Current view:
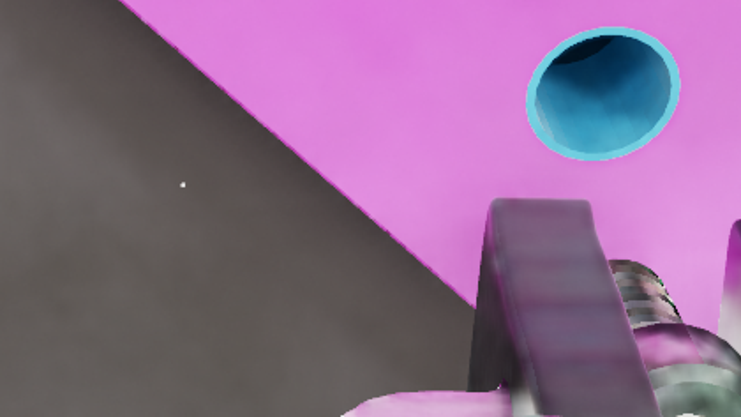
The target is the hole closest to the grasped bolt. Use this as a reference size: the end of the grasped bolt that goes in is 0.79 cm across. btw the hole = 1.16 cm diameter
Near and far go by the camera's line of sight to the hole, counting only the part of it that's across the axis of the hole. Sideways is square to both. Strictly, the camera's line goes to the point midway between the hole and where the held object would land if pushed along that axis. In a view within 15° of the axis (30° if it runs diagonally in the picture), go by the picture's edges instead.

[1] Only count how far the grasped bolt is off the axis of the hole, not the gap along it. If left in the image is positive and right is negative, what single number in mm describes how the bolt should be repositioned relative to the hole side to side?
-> -5.6 mm
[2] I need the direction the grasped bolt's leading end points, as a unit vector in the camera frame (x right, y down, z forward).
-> [-0.05, -0.19, 0.98]
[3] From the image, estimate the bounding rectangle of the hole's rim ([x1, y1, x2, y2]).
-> [534, 34, 671, 153]
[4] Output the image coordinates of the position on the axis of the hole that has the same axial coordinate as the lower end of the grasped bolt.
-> (688, 282)
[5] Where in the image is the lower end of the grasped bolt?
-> (616, 309)
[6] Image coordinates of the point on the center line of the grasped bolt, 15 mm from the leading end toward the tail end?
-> (659, 402)
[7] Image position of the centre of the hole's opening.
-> (603, 94)
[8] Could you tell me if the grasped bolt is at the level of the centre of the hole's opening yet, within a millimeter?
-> no
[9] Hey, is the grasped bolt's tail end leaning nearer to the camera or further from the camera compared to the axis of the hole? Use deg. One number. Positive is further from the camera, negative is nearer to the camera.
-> -14
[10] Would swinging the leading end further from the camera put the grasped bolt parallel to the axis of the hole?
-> no
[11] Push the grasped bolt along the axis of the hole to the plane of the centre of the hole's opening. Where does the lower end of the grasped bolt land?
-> (540, 118)
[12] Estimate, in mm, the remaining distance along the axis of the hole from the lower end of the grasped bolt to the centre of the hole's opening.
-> 25.5 mm
